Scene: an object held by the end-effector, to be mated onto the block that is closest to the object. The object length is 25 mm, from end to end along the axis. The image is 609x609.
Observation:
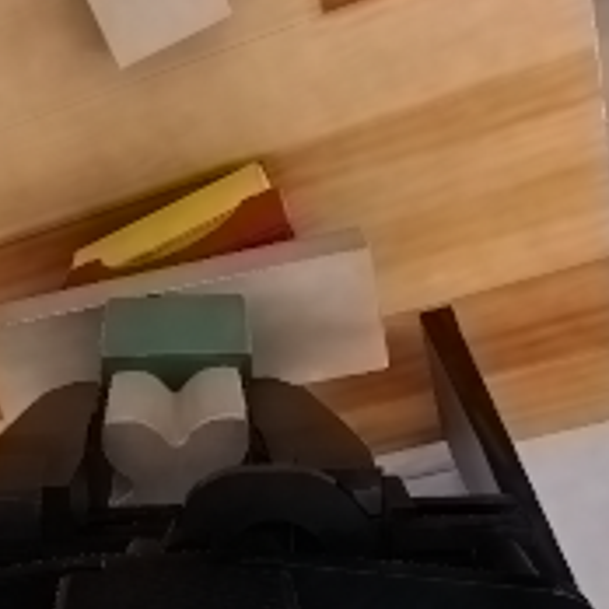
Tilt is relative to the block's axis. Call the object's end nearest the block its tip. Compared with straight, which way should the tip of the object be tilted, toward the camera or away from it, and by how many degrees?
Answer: Toward the camera, 10°
